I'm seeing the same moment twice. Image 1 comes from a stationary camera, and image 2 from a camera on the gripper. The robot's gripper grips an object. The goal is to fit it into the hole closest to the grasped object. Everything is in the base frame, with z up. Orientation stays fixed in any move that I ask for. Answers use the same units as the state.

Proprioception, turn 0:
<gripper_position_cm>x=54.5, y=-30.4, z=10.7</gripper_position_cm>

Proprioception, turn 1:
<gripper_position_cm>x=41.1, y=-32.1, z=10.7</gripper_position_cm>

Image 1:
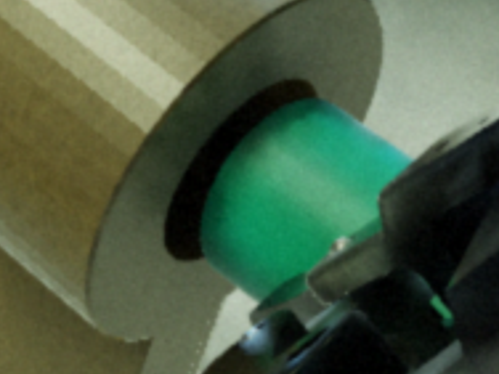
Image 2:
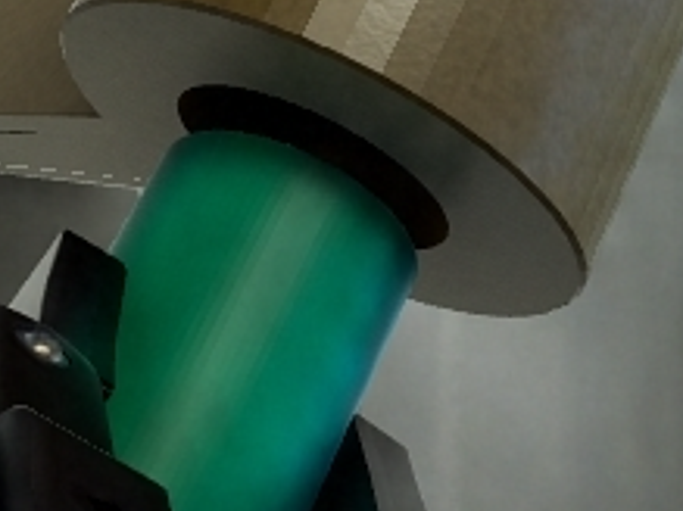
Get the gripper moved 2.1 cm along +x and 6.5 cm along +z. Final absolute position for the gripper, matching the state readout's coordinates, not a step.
x=43.2, y=-32.1, z=17.2
